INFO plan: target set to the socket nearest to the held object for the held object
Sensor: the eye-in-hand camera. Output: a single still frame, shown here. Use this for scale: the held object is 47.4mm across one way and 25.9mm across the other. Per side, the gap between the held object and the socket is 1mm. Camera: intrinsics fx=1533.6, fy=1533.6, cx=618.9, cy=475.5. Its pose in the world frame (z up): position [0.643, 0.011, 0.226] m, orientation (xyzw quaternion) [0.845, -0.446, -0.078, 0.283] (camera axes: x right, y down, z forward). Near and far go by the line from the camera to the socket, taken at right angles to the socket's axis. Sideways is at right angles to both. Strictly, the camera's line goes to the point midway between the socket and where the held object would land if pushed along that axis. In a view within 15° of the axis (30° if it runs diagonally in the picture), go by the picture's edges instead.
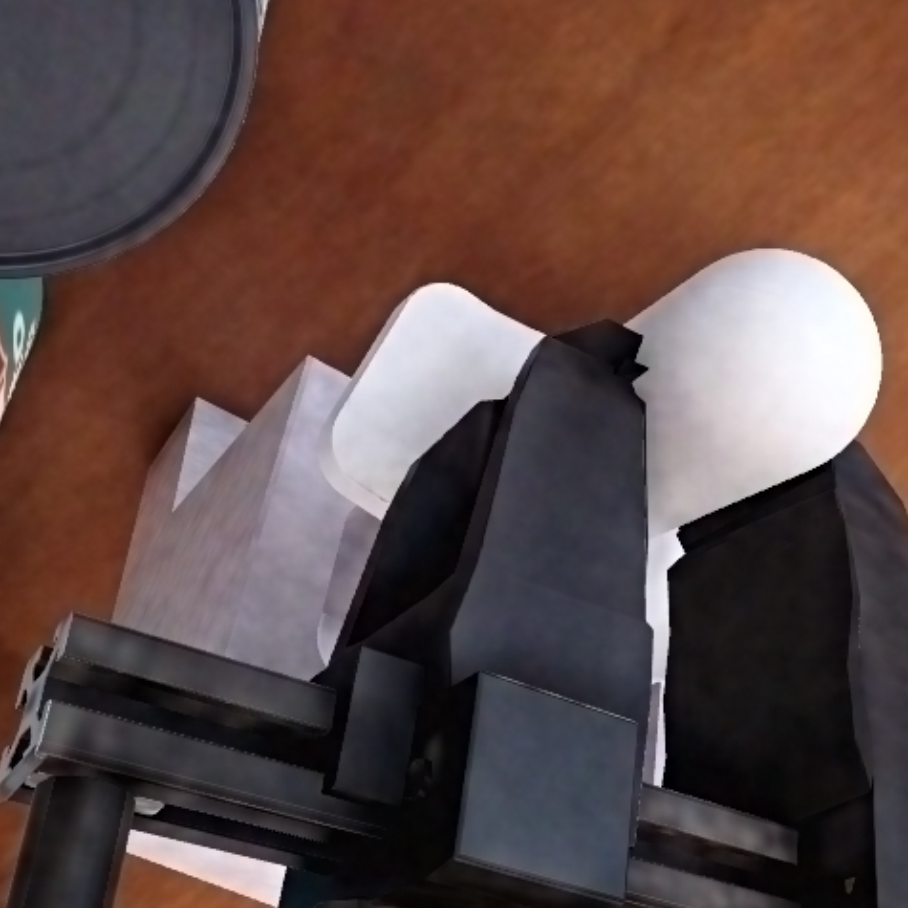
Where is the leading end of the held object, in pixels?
(535,492)

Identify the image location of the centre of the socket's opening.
(503,653)

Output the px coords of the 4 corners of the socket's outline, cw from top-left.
(354,483), (664,640), (651,821), (307,668)

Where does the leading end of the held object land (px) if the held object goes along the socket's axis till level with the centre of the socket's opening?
(402,607)

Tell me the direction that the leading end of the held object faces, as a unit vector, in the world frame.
[-0.77, -0.07, -0.64]

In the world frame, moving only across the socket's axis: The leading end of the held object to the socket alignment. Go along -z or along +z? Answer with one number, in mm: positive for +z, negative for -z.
-0.2

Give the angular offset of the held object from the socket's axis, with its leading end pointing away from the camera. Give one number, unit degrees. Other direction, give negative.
+20

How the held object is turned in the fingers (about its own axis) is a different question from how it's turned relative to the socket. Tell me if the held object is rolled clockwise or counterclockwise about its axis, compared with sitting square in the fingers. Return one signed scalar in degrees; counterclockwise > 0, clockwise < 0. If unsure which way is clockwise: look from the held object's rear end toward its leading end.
-14

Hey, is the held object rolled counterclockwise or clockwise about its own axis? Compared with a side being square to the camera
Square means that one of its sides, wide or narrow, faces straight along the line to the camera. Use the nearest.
counterclockwise

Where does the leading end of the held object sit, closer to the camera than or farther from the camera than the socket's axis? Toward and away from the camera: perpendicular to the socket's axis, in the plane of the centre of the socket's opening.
closer

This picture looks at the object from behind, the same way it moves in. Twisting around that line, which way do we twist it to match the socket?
Counterclockwise.

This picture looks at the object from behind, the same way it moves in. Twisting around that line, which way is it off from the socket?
Clockwise.

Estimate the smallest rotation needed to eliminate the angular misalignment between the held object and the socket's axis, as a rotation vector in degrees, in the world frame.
[1, 21, -4]
